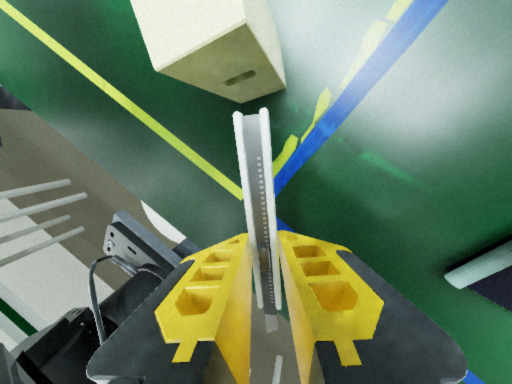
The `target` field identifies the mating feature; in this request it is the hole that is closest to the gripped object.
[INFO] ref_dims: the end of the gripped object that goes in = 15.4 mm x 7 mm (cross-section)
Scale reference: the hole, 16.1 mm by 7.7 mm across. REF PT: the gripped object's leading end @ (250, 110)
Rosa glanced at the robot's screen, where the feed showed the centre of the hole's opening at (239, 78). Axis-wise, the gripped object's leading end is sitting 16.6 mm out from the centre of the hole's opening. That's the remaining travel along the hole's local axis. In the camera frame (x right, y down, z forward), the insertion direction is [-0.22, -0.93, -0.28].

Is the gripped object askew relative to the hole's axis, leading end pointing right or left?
Right

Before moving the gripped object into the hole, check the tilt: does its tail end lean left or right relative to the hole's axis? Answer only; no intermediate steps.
Left

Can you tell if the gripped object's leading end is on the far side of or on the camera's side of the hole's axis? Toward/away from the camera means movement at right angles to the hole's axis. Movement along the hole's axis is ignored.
Camera's side

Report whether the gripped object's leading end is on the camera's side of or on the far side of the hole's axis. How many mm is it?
11.4 mm to the camera's side

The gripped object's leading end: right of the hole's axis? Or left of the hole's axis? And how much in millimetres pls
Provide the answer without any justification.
1.8 mm right

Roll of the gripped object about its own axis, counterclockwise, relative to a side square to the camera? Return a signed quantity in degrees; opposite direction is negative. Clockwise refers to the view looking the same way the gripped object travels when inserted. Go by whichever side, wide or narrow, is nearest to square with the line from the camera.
9

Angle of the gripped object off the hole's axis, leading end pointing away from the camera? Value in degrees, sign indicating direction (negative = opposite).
-1

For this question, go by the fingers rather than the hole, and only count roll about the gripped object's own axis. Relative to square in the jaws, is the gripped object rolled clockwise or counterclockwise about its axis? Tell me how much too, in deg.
7° counterclockwise
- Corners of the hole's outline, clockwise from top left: (221, 82), (252, 69), (257, 74), (228, 86)
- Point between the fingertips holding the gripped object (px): (263, 238)
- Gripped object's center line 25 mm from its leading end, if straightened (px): (262, 166)
